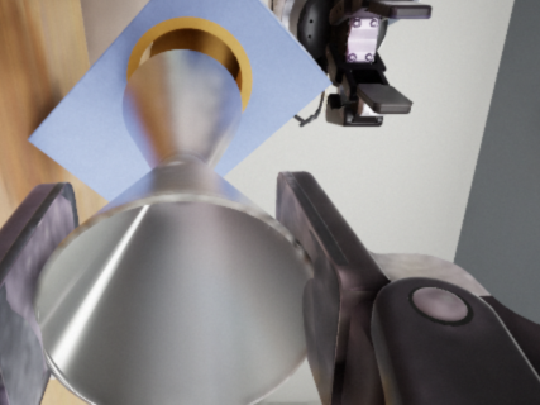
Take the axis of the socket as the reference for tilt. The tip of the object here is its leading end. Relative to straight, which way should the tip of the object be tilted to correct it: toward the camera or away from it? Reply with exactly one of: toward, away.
toward

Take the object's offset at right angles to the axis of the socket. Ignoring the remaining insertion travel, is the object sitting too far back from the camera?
Yes.

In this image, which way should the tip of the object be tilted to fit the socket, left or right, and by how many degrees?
Right, 3.6 degrees
